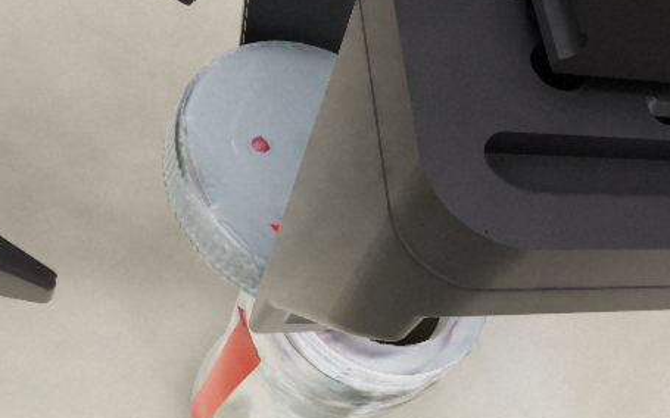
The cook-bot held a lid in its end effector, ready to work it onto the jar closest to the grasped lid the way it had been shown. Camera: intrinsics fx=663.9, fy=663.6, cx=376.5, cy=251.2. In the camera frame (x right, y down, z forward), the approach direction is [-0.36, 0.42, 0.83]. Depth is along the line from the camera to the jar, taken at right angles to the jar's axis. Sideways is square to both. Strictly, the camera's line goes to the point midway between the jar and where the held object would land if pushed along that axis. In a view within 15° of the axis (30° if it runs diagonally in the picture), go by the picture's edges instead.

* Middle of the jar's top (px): [391, 266]
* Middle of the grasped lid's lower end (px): [303, 185]
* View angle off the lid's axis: 39 deg
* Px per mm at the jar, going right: 5.1
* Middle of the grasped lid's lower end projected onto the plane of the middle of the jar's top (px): [296, 198]
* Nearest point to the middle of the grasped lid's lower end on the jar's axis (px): [401, 256]
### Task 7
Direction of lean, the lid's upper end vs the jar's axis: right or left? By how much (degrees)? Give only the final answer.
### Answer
Right, 6 deg
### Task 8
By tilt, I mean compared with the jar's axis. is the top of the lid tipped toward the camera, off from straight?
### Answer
no
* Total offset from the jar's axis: 23 mm
